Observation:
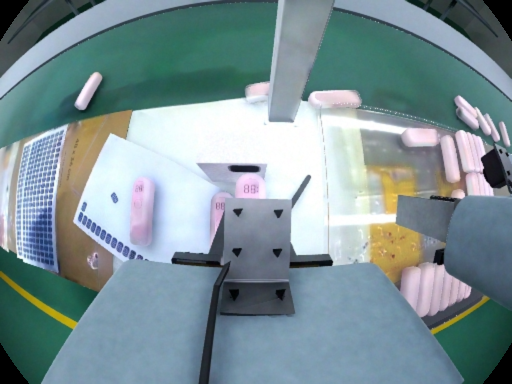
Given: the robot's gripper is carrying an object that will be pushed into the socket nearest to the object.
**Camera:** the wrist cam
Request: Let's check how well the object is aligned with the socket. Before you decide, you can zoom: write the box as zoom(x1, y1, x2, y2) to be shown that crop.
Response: zoom(210, 130, 310, 230)
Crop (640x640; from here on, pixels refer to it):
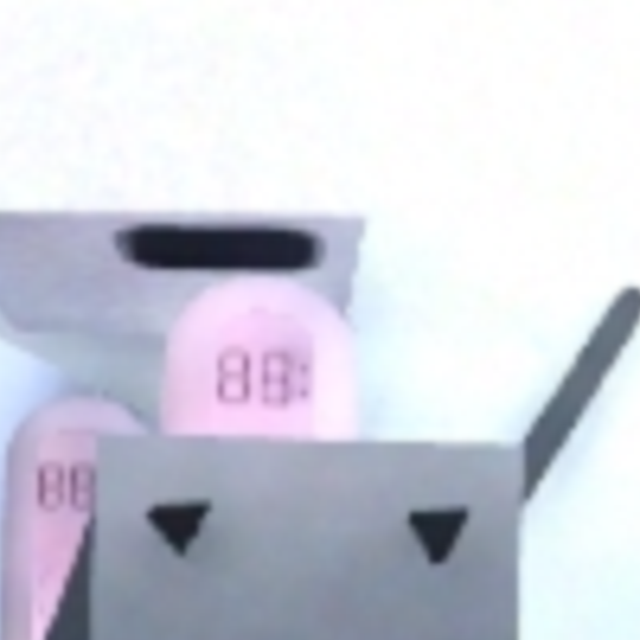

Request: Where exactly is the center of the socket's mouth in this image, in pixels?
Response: (220,250)

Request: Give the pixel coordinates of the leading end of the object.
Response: (260,293)

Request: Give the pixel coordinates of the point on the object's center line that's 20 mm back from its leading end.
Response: (257,411)

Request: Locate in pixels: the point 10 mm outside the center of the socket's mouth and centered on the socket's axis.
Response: (218,308)

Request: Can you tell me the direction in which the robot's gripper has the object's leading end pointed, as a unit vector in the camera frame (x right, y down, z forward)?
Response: [0.02, -0.95, 0.30]

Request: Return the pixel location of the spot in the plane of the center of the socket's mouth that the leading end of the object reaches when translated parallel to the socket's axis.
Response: (262,248)

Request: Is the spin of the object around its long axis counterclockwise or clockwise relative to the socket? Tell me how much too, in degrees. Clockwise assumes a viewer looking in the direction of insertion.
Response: clockwise, 5 deg

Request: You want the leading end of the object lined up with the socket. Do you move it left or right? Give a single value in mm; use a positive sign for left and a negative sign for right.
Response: 6.9

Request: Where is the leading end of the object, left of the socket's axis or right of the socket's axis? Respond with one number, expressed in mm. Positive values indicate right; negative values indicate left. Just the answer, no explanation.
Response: 6.9

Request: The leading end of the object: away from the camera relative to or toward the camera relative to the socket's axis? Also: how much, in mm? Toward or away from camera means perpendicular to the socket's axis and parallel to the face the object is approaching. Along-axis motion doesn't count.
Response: Can't tell exactly from this view: probably between 4.0 mm toward and 12.0 mm away. A closer look or another angle would help.

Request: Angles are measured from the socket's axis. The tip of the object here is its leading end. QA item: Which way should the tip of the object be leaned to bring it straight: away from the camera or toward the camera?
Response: The tip should be leaned 8° toward the camera.

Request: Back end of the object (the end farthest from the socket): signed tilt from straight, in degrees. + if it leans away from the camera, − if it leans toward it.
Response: -8°
